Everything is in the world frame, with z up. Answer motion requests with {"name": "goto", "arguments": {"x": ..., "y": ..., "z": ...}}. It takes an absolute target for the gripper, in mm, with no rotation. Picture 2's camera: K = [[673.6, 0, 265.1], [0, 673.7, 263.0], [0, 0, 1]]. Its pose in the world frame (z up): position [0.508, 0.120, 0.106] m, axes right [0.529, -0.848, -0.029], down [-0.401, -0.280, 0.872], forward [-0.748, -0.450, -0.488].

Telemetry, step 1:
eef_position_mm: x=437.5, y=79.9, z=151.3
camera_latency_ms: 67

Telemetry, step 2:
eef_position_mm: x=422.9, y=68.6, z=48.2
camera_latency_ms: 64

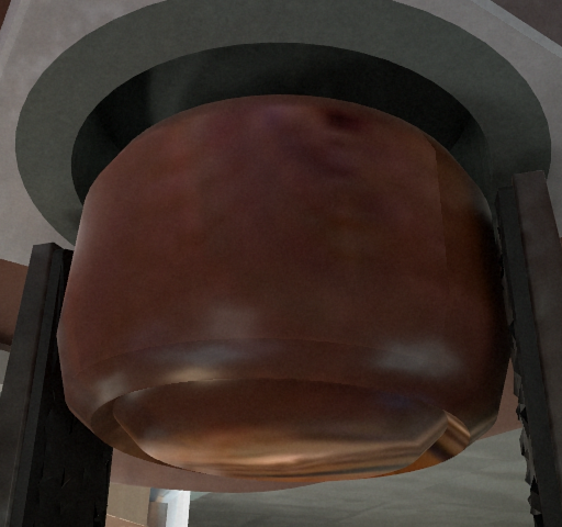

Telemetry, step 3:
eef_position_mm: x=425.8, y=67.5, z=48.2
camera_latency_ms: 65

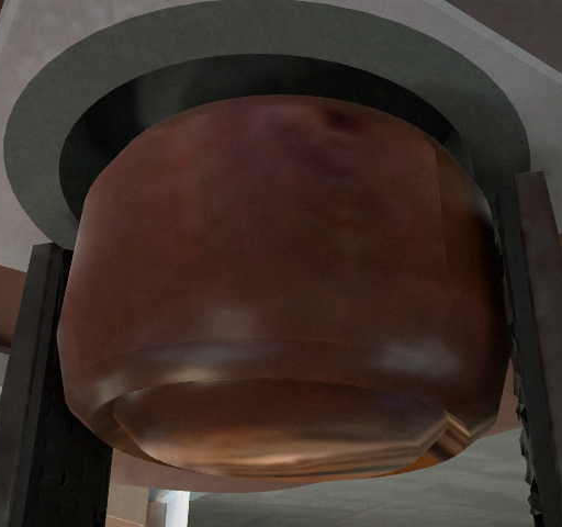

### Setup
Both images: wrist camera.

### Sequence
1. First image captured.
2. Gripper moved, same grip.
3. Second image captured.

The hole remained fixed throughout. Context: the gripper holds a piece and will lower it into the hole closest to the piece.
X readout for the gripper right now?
425.8
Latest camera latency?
65 ms
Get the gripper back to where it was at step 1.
{"name": "goto", "arguments": {"x": 437.5, "y": 79.9, "z": 151.3}}
